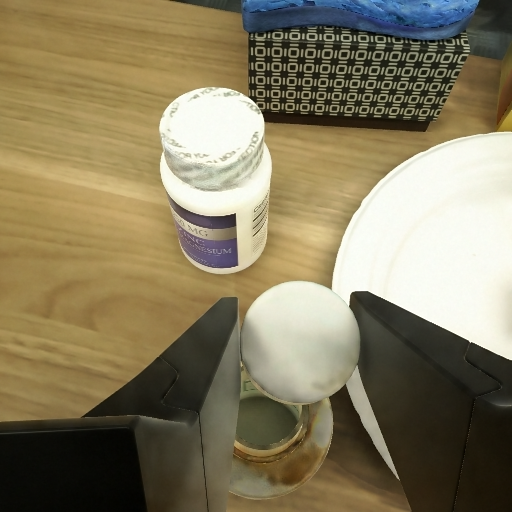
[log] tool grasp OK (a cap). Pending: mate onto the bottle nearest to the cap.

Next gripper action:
Tilt the cap's back end 11.3° up in the image, pivoting on its lower end. Shift the cap 7.8 mm left and 11.4 mm down in the image. Then guide it straight on.
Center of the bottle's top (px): (262,403)
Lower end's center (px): (296,344)
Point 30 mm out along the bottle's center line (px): (266,374)
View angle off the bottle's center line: 10.3°
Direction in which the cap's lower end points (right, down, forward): [0.00, 0.28, 0.96]

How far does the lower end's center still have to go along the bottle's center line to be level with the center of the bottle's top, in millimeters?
Unclear when looking along the axis: probably 6 to 20 mm. A side view would settle it.
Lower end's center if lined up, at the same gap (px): (264,393)
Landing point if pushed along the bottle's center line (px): (292,358)
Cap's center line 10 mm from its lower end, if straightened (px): (300,331)
